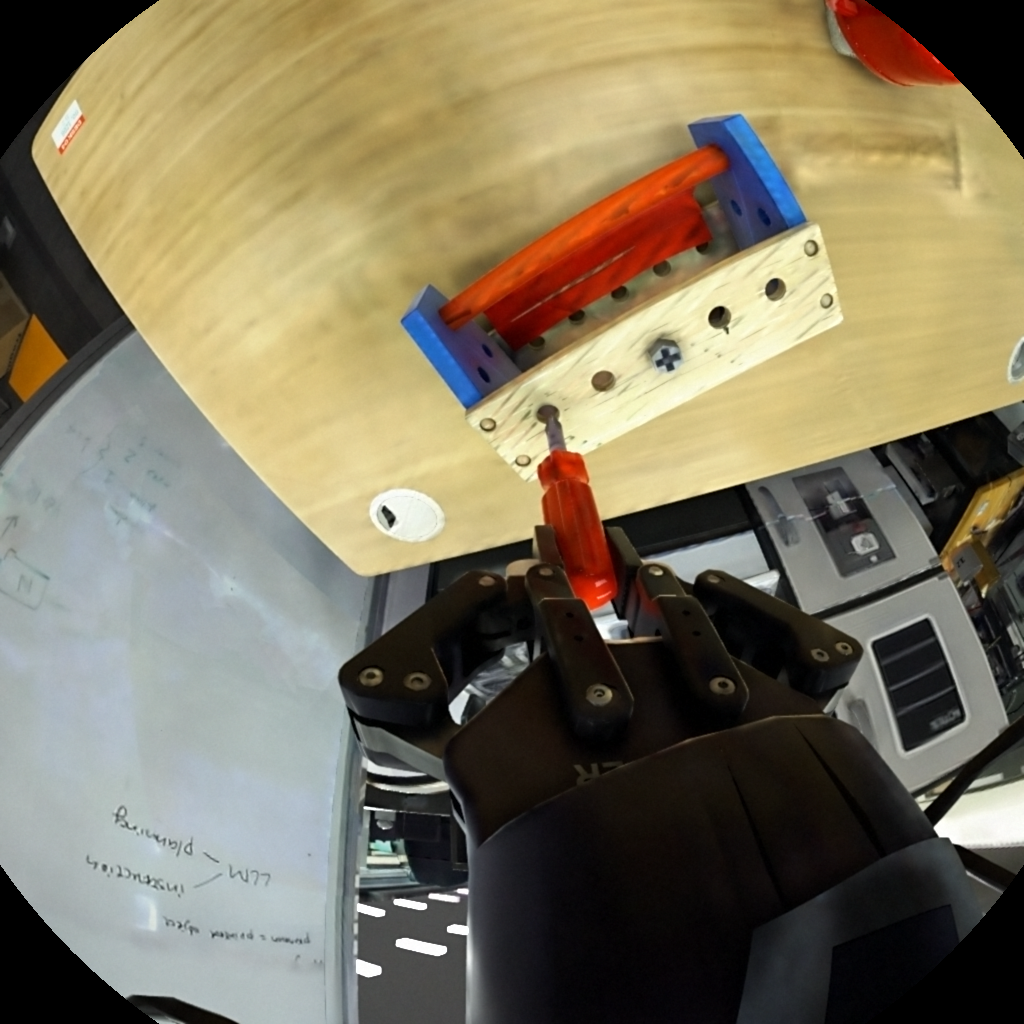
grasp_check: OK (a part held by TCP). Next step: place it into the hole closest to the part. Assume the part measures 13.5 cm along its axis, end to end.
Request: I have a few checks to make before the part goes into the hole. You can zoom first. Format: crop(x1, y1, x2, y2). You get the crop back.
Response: crop(500, 370, 600, 470)
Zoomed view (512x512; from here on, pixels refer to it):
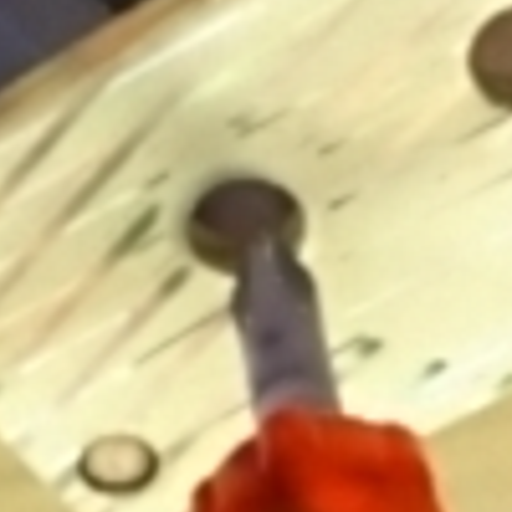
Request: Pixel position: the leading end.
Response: (263, 249)
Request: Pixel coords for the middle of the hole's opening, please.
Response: (247, 229)
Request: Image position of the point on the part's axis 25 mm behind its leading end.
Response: (285, 355)
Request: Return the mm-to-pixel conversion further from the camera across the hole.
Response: 6.8
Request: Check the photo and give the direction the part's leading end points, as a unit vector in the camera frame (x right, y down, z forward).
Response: [-0.02, -0.64, 0.77]
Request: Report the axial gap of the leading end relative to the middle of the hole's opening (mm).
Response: 9.4 mm
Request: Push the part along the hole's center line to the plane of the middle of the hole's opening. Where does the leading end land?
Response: (257, 205)
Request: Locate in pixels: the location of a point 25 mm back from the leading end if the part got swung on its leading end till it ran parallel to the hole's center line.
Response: (280, 379)
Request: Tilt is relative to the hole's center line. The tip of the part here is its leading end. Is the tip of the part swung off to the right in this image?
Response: No.
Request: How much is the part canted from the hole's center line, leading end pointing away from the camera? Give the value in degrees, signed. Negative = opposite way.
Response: 7
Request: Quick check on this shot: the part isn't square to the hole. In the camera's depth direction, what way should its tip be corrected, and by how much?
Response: Toward the camera, 7°
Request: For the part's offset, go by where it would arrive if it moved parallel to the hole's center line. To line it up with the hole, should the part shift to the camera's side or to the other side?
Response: the other side
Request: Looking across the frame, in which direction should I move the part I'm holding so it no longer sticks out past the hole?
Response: To the left.
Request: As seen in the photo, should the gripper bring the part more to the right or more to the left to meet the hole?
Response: It should bring it more to the left.
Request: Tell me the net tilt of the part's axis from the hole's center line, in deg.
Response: 7 degrees
